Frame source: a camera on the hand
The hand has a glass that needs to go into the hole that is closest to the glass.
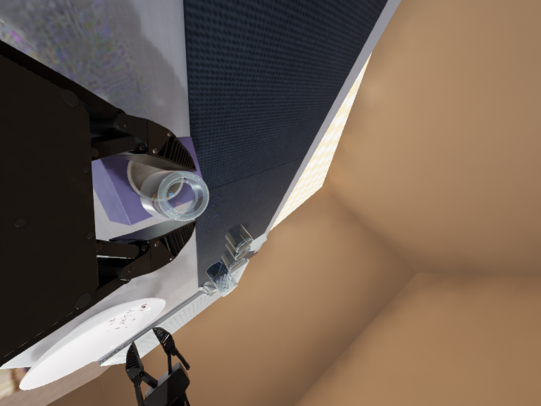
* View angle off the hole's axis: 28°
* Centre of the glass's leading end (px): (169, 195)
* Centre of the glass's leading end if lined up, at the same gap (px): (166, 174)
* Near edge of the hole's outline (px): (130, 174)
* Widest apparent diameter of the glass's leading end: 53 px
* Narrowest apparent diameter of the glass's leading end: 48 px
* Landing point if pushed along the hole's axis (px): (161, 194)
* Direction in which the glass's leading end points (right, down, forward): [-0.74, -0.05, 0.67]
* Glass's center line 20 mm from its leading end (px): (176, 195)
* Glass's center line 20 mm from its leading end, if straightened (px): (181, 195)
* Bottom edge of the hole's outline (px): (161, 199)
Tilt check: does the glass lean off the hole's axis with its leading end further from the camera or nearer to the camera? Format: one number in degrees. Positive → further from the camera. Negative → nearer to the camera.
12
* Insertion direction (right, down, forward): [-0.87, -0.04, 0.49]
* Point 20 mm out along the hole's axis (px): (170, 174)
